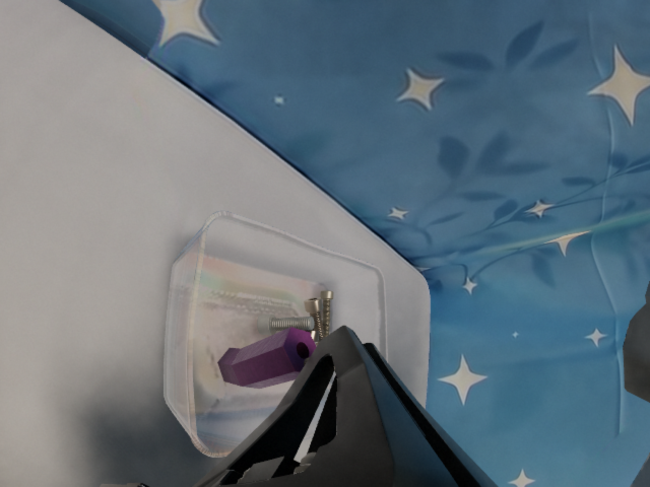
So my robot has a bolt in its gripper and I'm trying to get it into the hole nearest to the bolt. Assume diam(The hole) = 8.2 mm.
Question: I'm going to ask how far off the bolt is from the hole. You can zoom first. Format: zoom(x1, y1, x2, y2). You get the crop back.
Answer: zoom(250, 310, 360, 420)
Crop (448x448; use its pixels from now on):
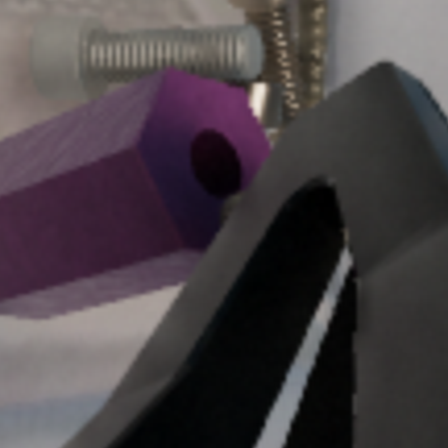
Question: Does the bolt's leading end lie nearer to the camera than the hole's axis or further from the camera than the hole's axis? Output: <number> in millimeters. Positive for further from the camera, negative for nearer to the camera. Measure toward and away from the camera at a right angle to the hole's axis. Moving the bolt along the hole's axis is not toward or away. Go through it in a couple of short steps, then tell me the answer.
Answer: Leading end at (238, 221), hole at (216, 164)
Gap along the axis ≈ 2.6 mm
Pushed straight in, it lands at (220, 227)
Its miss has a component of 18.0 px nearer to the camera
Scale that way ≈ 5.95 px/mm
Offset = 18.0 / 5.95 = 3.0 mm
So: -3.0
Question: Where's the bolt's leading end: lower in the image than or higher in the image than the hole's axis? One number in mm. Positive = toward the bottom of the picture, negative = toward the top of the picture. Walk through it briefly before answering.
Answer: Leading end at (238, 221), hole at (216, 164)
Gap along the axis ≈ 2.6 mm
Pushed straight in, it lands at (220, 227)
Its miss has a component of 60.8 px toward the bottom of the picture
Scale that way ≈ 8.97 px/mm
Offset = 60.8 / 8.97 = 6.8 mm
So: 6.8
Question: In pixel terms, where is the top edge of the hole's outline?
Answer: (204, 129)
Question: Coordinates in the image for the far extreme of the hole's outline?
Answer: (239, 157)
